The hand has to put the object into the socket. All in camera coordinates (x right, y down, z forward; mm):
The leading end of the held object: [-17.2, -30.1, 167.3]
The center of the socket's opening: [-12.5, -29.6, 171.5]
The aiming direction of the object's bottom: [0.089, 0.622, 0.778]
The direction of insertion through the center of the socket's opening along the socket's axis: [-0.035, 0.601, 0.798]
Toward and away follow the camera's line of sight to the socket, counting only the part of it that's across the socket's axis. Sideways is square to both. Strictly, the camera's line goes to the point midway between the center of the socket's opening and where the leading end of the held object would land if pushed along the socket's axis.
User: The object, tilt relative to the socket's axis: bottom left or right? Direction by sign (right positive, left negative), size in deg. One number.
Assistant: 7
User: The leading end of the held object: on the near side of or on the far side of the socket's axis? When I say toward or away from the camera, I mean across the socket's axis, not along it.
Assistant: near side
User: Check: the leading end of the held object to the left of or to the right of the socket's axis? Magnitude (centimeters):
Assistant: 0.5 cm left
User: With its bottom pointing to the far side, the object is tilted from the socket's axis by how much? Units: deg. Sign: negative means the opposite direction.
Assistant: -2
